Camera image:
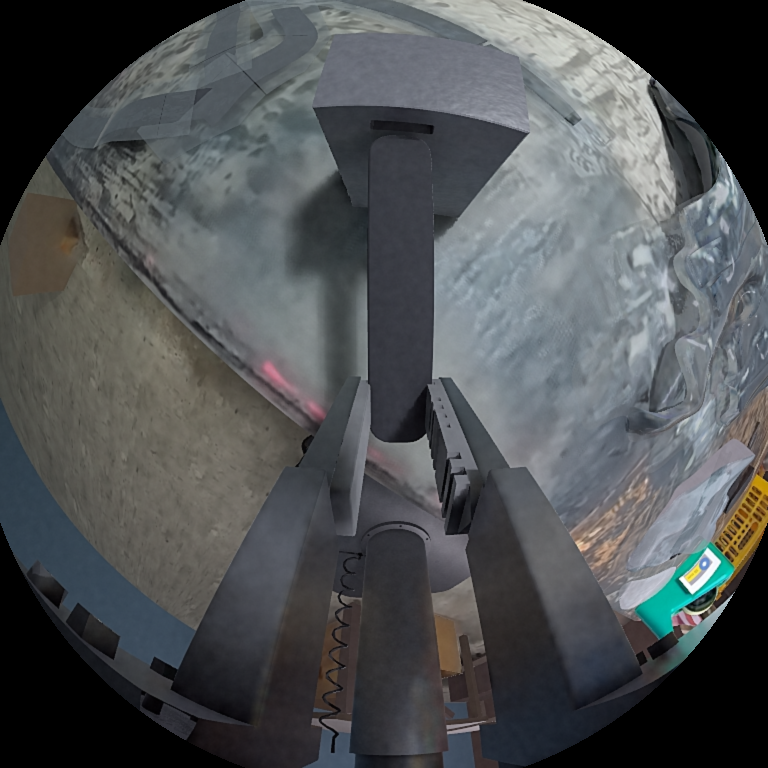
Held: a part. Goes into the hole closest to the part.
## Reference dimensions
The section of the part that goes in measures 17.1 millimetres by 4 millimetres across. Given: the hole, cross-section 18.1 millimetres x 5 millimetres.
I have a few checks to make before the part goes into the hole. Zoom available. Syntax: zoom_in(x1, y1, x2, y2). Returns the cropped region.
zoom_in(260, 100, 500, 340)
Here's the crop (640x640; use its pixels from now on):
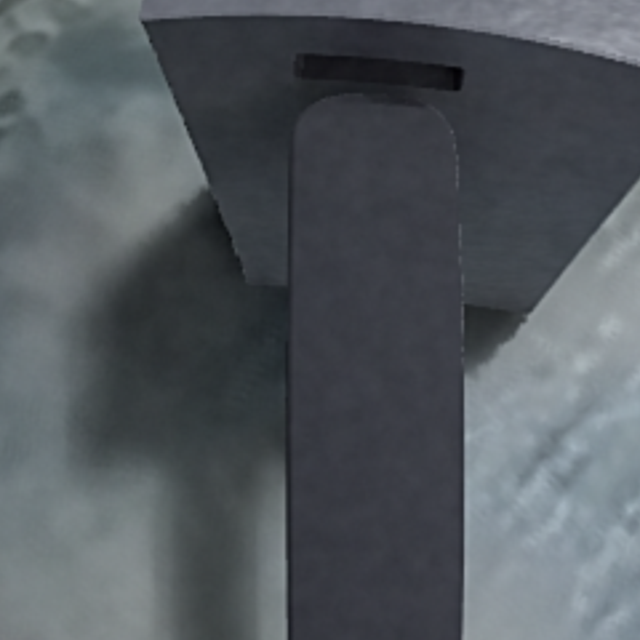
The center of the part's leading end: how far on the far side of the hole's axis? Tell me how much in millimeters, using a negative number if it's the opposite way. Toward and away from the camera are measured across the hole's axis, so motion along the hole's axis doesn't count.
2
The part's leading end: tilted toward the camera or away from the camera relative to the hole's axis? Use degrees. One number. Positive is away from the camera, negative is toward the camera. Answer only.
1
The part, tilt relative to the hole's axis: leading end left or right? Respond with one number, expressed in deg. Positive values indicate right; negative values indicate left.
-5
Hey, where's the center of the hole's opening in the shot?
[377, 70]
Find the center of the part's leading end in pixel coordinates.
[371, 102]
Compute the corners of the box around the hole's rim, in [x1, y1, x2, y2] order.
[290, 53, 466, 92]
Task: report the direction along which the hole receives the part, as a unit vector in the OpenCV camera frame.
[0.09, -0.96, -0.27]
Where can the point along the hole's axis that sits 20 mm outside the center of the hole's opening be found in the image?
[362, 220]
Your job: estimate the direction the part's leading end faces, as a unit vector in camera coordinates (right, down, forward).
[0.00, -0.97, -0.25]
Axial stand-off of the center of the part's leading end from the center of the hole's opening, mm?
3 mm
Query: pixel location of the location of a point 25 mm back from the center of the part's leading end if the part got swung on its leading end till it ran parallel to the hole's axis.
[351, 300]
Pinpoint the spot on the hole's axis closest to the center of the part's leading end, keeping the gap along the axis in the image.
[375, 93]
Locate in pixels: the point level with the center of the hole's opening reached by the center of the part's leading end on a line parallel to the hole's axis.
[374, 80]
